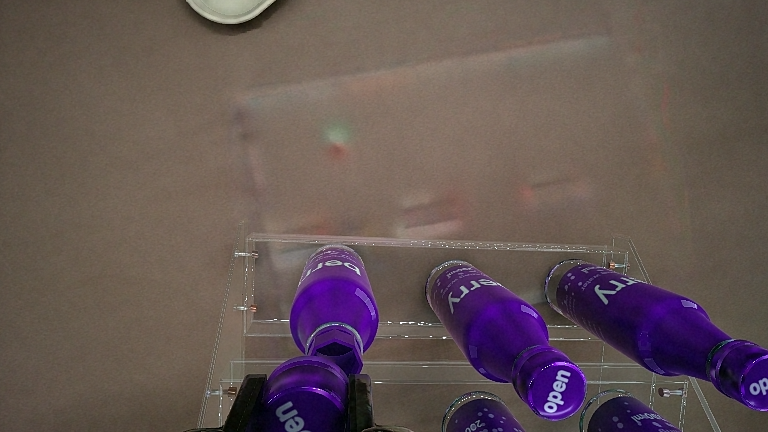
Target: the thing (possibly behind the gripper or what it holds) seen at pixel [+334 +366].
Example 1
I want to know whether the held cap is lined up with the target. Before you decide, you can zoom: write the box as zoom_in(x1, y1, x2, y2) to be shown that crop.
zoom_in(170, 202, 400, 432)
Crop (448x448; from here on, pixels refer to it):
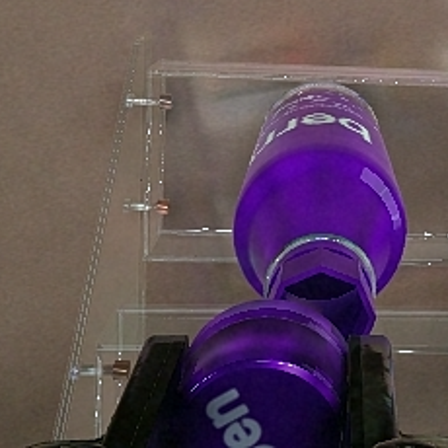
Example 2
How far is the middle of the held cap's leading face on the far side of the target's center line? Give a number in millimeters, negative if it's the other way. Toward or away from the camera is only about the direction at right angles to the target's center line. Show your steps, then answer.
Leading end at (269, 379), target at (320, 320)
Gap along the axis ≈ 41.6 mm
Pushed straight on, it lands at (279, 288)
Its miss has a component of 31.0 px closer to the camera
Scale that way ≈ 4.51 px/mm
Offset = 31.0 / 4.51 = 6.9 mm
Answer: -6.9
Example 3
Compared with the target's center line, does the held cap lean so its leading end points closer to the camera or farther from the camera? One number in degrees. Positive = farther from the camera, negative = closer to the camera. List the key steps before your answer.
If it were straight, the held cap would be seen about 26° from end-on
It's seen about 31° from end-on
Its back end leans 31 - 26 = 5° farther from the camera, so its leading end points closer to the camera
Answer: -5
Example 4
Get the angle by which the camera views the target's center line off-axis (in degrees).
23
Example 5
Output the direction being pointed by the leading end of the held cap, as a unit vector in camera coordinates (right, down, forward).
[-0.06, -0.17, 0.98]
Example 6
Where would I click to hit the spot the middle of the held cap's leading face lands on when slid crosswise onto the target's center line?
(321, 418)
